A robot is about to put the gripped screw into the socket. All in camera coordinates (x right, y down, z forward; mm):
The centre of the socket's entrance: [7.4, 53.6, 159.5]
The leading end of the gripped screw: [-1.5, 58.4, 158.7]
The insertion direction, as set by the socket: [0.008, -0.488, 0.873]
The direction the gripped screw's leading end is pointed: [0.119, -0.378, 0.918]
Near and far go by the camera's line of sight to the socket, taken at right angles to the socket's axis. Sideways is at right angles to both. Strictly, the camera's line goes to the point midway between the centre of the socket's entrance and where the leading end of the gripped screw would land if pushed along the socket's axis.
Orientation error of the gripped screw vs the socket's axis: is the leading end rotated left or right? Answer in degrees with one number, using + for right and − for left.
6
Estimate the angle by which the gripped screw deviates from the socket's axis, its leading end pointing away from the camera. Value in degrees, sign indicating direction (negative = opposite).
7
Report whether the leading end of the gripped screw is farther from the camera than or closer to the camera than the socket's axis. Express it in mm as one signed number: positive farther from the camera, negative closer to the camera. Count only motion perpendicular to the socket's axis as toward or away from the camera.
3.7
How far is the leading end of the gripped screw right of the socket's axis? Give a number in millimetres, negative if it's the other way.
-8.9
